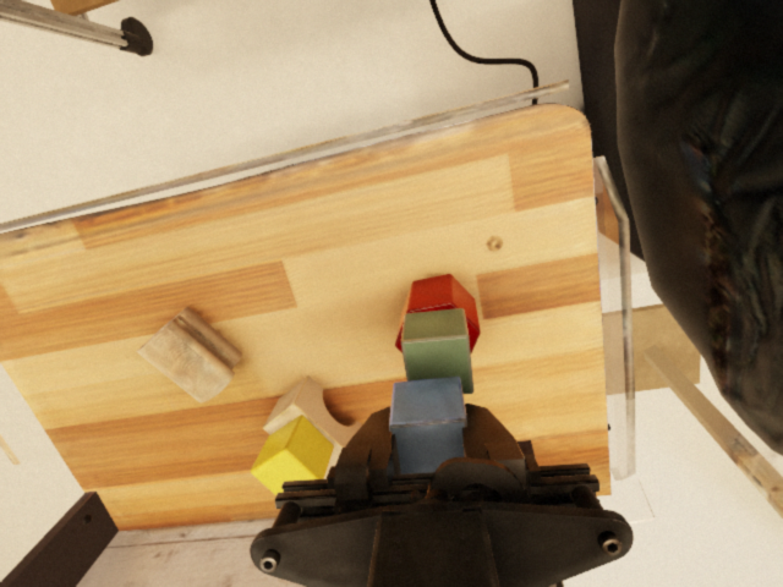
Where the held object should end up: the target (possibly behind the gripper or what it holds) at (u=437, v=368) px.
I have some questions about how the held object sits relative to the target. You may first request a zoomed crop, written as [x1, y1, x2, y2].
[320, 300, 510, 490]
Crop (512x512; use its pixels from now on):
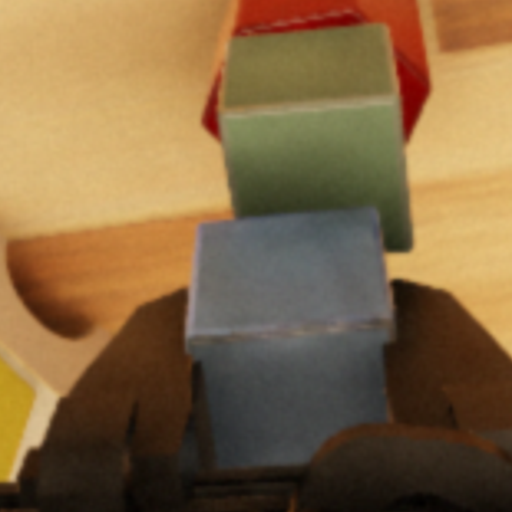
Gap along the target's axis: 3 mm

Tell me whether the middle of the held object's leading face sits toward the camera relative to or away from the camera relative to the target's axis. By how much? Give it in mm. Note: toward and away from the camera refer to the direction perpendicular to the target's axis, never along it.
18 mm away
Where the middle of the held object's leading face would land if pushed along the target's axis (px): (292, 275)
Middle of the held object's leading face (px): (292, 285)
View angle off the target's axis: 32.1°
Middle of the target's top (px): (316, 184)
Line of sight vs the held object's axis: 36.6°

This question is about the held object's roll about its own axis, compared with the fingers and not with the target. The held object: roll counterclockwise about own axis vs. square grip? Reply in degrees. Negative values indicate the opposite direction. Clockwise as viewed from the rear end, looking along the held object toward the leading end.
-0.8

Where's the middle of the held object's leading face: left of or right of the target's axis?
Left

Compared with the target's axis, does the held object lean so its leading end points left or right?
Left

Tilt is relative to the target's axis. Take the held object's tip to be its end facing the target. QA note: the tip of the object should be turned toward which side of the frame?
Right

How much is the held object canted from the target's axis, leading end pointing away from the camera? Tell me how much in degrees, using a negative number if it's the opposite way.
0.6
